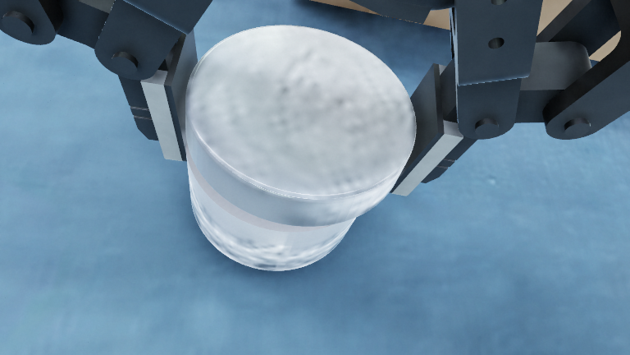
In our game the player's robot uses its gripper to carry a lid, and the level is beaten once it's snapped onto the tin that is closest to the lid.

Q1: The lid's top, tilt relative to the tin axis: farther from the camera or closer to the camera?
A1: farther

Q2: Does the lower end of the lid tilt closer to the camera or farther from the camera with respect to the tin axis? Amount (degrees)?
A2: 5 degrees closer
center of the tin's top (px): [288, 139]
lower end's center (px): [298, 129]
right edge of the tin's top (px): [383, 164]
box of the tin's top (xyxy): [184, 64, 382, 232]
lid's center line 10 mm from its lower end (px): [305, 105]
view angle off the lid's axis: 41 degrees
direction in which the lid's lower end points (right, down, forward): [-0.19, 0.55, 0.81]
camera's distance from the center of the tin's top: 13.0 cm
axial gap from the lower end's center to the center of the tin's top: 6 mm
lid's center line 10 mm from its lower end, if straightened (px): [304, 107]
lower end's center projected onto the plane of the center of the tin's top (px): [295, 141]
